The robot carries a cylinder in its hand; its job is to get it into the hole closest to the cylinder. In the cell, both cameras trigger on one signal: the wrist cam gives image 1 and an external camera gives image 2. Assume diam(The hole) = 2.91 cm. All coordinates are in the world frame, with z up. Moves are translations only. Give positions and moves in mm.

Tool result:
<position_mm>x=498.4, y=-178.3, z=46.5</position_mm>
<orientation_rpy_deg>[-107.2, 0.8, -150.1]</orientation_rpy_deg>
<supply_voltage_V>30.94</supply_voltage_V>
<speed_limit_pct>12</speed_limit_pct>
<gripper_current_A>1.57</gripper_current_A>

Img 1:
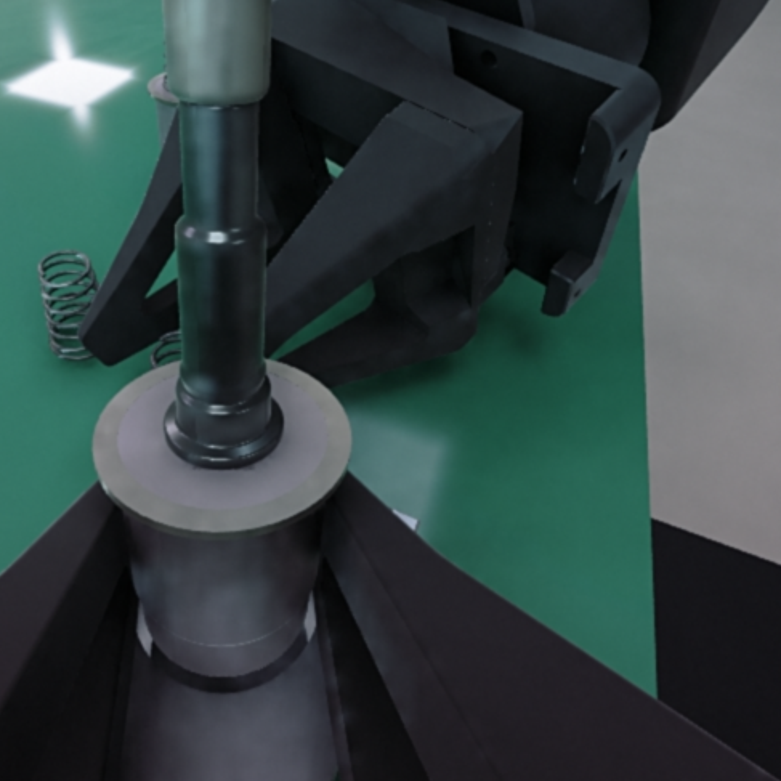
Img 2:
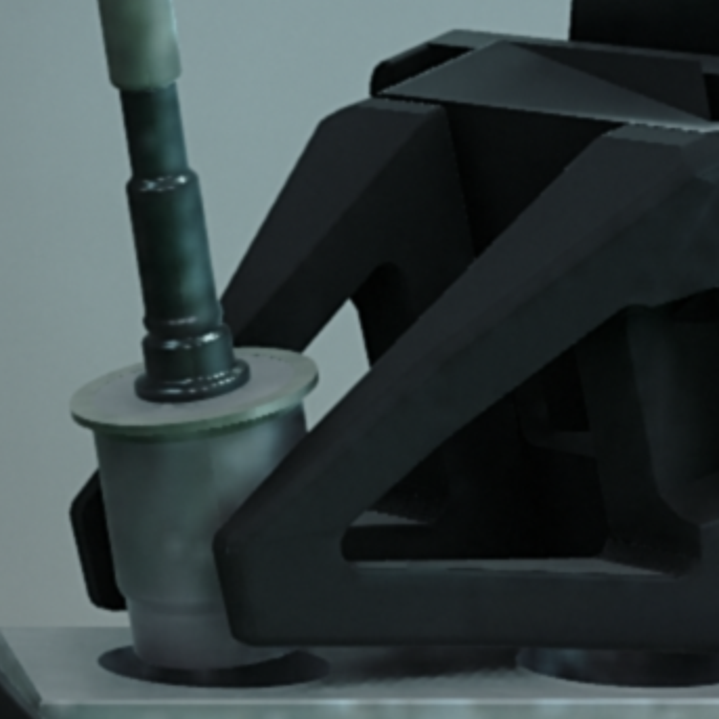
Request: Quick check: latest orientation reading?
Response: [-107.2, 0.8, -150.1]
